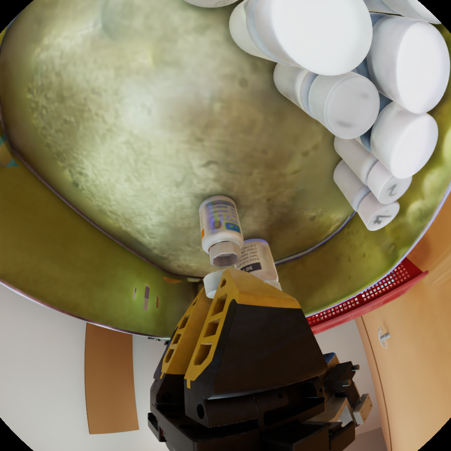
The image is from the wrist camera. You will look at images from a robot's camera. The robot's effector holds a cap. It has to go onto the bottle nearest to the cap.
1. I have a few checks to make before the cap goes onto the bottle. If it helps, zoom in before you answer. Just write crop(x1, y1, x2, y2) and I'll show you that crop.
crop(200, 220, 300, 320)
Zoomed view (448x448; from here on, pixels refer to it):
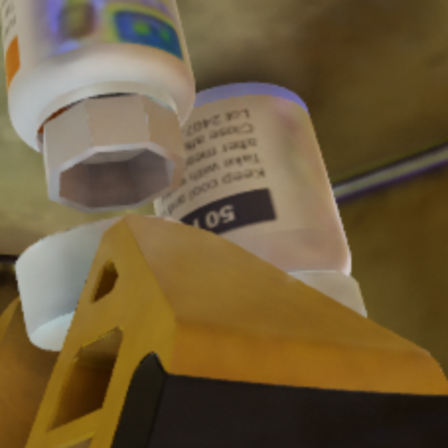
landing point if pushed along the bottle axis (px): (97, 216)
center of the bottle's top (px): (115, 180)
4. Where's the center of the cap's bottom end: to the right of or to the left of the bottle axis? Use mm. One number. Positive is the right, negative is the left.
-3
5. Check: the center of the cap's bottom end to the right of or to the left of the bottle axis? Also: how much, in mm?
left, 3 mm
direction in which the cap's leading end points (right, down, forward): [-0.21, -0.82, 0.53]
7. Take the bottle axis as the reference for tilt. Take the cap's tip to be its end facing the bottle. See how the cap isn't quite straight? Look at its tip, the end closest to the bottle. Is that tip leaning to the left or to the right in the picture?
Left
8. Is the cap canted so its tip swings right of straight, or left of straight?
Left
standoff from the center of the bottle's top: 5 mm
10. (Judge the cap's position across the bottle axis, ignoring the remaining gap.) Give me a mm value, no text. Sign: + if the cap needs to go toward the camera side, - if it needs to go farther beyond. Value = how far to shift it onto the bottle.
10
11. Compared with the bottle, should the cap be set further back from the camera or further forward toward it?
Further forward
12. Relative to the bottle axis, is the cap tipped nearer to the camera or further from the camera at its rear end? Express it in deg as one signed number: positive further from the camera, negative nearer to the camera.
6
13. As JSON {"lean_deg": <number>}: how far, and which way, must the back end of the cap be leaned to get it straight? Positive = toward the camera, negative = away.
{"lean_deg": 6}
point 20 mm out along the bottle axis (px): (138, 324)
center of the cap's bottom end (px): (102, 249)
